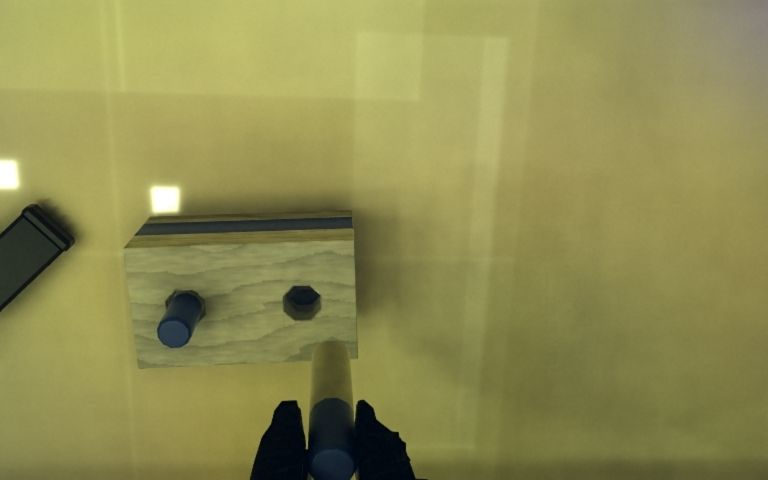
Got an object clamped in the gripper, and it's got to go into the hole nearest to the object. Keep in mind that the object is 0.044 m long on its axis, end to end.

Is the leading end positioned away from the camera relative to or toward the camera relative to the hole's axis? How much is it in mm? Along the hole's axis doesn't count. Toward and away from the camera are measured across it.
toward, 2.6 mm
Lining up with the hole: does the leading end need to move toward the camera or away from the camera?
away
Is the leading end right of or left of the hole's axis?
right
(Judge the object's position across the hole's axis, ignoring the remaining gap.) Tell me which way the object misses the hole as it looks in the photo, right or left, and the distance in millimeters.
Right, 7.9 millimeters
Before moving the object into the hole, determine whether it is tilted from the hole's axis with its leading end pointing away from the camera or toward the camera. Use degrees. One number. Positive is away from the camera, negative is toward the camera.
1
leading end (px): (331, 357)
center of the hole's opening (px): (302, 303)
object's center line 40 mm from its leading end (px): (332, 455)
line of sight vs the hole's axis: 23°
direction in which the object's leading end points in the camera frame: [-0.07, -0.29, 0.95]
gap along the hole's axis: 37.9 mm
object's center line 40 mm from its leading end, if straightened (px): (330, 457)
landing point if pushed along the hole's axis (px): (331, 296)
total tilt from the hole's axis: 1°
